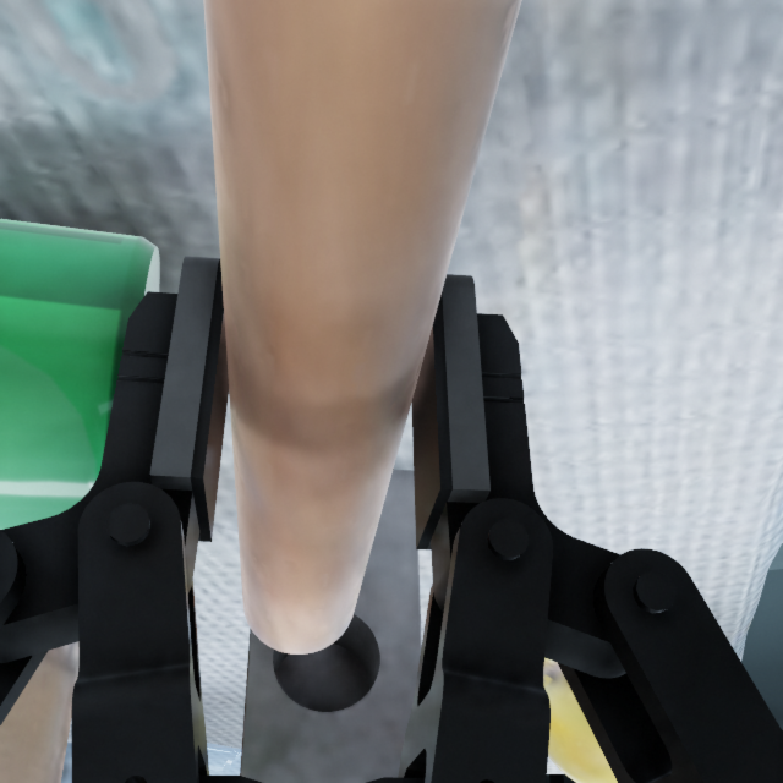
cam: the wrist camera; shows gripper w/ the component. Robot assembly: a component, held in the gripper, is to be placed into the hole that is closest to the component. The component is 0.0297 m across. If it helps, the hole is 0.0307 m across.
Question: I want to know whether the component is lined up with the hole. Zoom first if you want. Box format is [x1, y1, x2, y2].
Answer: [130, 403, 510, 783]
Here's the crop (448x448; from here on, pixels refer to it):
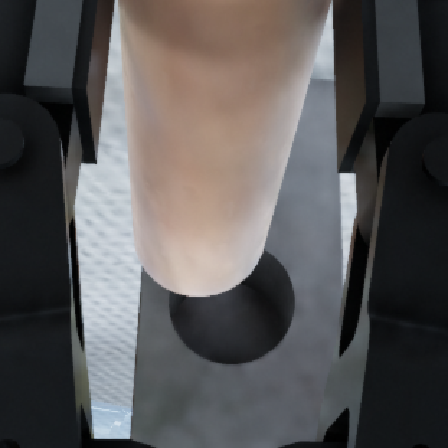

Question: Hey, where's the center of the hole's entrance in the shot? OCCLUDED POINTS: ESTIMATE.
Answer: [232, 300]

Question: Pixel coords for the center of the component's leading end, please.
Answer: [199, 234]

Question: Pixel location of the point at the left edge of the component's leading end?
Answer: [135, 226]

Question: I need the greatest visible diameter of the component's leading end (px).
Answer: 130 px

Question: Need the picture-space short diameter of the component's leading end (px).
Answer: 123 px

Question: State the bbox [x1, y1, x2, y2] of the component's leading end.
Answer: [134, 175, 263, 298]

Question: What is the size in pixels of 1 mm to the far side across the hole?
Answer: 4.1

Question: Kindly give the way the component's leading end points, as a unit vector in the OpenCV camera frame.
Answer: [-0.12, 0.51, 0.85]

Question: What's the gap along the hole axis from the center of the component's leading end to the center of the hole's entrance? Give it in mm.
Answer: 24 mm

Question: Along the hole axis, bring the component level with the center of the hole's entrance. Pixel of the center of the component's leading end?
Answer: [196, 267]

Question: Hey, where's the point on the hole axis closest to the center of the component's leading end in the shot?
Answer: [238, 270]

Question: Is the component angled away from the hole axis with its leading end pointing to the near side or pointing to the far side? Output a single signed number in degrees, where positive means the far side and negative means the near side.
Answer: 1

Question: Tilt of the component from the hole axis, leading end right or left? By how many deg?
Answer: 0°

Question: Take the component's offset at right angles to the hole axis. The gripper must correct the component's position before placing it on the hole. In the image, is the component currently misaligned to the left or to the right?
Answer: To the left

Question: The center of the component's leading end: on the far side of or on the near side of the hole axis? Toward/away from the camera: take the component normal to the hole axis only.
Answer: far side

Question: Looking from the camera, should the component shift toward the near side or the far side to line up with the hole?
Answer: Near side
